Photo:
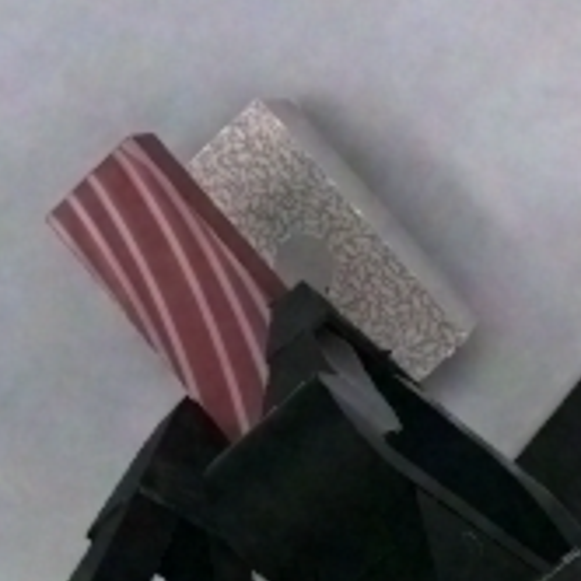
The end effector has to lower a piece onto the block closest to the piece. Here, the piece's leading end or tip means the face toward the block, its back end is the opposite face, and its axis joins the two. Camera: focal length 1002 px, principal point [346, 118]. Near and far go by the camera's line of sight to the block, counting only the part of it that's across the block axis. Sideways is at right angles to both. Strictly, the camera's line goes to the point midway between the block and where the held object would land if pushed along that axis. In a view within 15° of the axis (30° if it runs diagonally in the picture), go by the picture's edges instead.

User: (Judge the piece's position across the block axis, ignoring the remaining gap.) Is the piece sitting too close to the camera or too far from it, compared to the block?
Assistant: Too far
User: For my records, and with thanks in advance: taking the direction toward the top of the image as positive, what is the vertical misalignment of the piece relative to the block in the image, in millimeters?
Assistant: -2 mm
